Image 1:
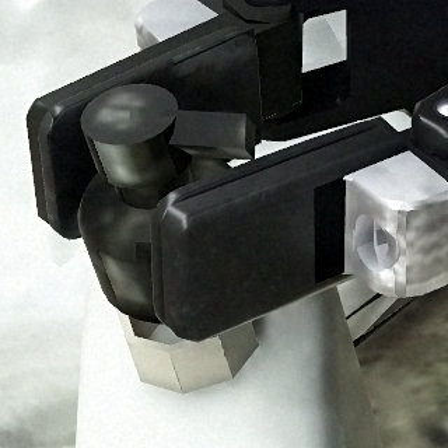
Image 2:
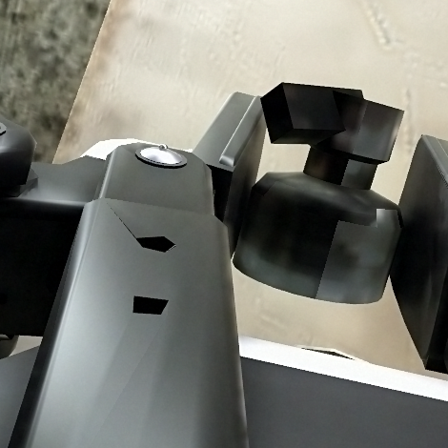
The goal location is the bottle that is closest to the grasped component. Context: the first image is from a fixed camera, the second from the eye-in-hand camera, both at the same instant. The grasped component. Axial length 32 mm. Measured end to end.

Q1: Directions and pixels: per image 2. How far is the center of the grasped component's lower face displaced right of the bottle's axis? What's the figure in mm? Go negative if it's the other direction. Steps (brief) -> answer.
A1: Bottom at x=307, y=280, bottle at x=337, y=369
Gap along the axis ≈ 13.0 mm
Pushed straight on, it lands at x=286, y=353
Its miss has a component of 53.1 px left
Scale that way ≈ 6.02 px/mm
Offset = 53.1 / 6.02 = 8.8 mm
So: -8.8

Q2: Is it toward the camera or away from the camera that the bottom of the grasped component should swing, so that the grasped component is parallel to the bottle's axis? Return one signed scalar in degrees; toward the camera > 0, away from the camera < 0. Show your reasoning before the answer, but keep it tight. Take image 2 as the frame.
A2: If it were straight, the grasped component would be seen about 76° from end-on
It's seen about 78° from end-on
Its rear end leans 78 - 76 = 2° away from the camera, so its bottom points toward the camera
So: -2
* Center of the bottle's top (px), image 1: x=179, y=305
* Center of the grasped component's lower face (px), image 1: x=185, y=271
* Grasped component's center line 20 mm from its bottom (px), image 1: x=148, y=169
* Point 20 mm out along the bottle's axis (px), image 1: x=146, y=206
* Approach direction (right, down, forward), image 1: [0.29, 0.73, 0.61]
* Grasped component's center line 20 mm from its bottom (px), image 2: x=342, y=162
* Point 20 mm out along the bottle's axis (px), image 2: x=371, y=255
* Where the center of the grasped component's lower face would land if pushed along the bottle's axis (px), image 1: x=206, y=336
